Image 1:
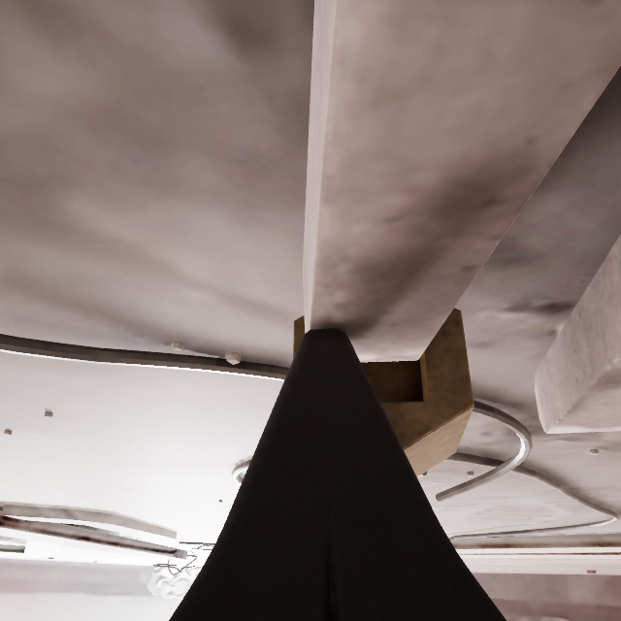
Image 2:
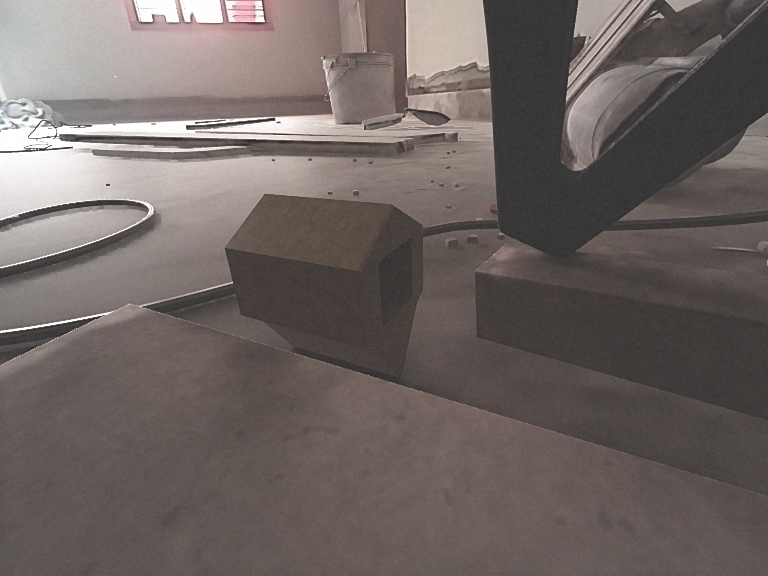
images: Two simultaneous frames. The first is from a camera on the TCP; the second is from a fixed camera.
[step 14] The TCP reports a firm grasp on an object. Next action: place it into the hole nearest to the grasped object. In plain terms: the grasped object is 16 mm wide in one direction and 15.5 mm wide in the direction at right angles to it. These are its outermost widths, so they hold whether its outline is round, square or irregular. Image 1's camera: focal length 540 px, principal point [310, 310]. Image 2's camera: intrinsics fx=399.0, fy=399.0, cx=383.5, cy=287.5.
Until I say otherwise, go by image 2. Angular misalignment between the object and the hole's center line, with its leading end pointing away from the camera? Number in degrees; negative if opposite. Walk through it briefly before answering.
If it were straight, the object would be seen about 79° from end-on
It's seen about 68° from end-on
Its rear end leans 79 - 68 = 11° toward the camera, so its leading end points away from the camera
=> 11
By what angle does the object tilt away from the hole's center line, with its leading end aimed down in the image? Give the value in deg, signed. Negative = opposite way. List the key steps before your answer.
Leading end at [490, 288]
30 mm back along its center line: [656, 322]
If it were straight, that would be at [655, 316]
The difference has a component of 5.7 px down in the image
At about 5.69 px/mm, that's 5.7 / 5.69 = 1.0 mm
Its rear end leans asin(1.0 / 30) = 2° that way, so its leading end points up in the image
=> -2
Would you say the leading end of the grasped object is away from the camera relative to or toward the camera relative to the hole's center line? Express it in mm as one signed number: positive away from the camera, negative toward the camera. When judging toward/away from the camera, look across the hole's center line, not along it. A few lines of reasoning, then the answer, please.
Image 2: leading end at [490, 288], hole at [397, 281]
Image 1: leading end at [358, 312], hole at [378, 359]
Let g be the gap along the axis, d the offset away from image 2's camera, and s the offset downward in image 2
s ≈ -1.8 mm
In image 2 it looks 20.0 mm out along the axis: 0.91 g + 0.41 d = 20.0
In image 1 it looks -2.1 mm across the axis (right is positive): -0.86 d + 0.5 s = -2.1
Solving: g = 21.3 mm, d = 1.4 mm
=> 1.4
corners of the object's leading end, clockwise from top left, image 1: [302, 267], [406, 265], [418, 362], [305, 364]
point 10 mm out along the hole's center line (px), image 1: [375, 337]
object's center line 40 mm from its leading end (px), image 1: [417, 111]
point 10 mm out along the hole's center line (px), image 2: [437, 288]
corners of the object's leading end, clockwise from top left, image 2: [472, 270], [506, 242], [505, 303], [474, 337]
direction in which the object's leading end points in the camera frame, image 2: [-0.78, -0.19, 0.60]
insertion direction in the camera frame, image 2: [-0.88, -0.17, 0.44]
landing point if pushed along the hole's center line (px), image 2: [401, 273]
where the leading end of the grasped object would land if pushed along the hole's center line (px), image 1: [367, 365]
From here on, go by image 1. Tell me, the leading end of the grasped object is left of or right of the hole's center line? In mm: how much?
left, 2.1 mm
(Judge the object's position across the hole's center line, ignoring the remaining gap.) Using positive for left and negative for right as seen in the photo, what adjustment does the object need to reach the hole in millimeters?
-2.1 mm
